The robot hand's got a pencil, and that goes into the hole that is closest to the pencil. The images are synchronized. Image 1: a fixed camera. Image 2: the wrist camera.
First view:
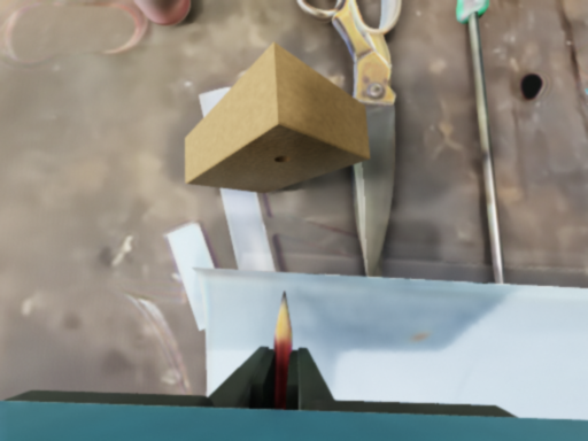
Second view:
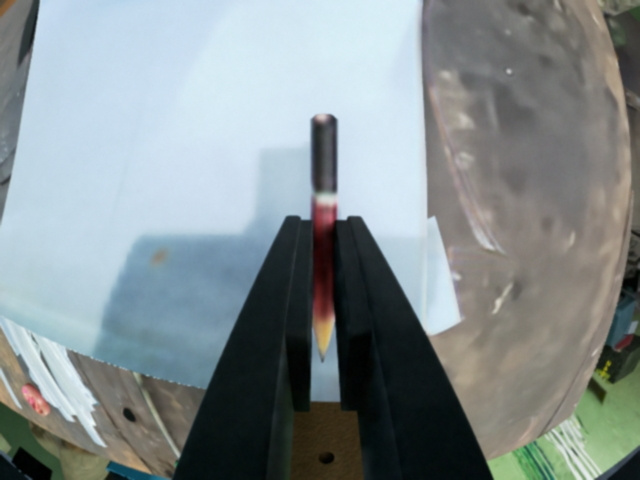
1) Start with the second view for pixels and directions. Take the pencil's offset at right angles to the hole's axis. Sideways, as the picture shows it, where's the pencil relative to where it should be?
Too far right
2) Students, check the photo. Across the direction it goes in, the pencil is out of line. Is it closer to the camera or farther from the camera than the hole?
Farther
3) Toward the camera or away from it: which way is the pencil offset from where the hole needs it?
Away
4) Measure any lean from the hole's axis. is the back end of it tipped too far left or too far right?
right
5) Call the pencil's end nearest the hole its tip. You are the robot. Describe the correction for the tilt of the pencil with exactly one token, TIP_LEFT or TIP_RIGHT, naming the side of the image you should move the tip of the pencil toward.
TIP_RIGHT
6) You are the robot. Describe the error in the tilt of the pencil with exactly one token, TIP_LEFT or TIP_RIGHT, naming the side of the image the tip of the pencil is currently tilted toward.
TIP_LEFT
